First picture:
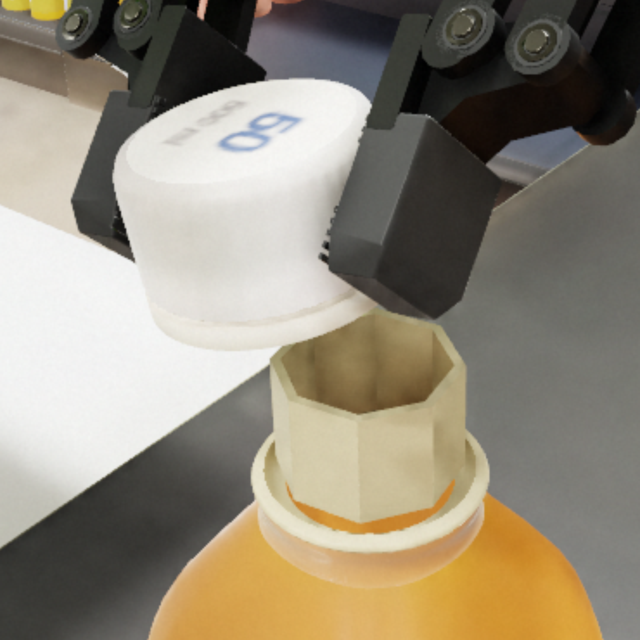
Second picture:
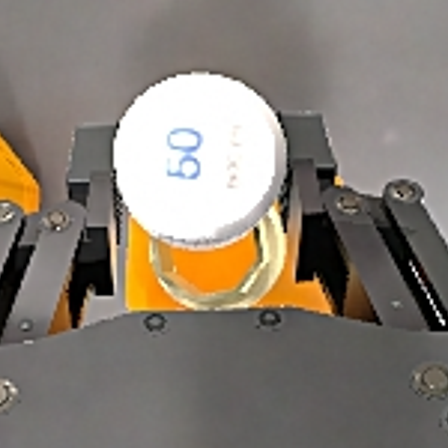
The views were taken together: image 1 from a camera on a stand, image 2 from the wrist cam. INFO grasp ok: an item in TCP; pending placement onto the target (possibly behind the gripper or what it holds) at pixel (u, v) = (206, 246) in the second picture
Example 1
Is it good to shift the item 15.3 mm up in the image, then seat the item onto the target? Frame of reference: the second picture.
Not yet. That move goes the wrong way. Swing the item's back end 9° left and 4° down in the image, pivoting on its leading end. Shift the item 15.3 mm down in the image. Then push it straight on.
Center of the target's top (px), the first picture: [366, 361]
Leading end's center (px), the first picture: [279, 280]
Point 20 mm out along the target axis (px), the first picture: [362, 234]
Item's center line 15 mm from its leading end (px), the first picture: [251, 171]
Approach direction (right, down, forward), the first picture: [0.04, 0.86, 0.50]
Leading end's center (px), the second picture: [198, 172]
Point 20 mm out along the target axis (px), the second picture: [192, 245]
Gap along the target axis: 20.4 mm
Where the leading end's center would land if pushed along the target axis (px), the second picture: [212, 179]
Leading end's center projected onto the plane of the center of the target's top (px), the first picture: [287, 413]
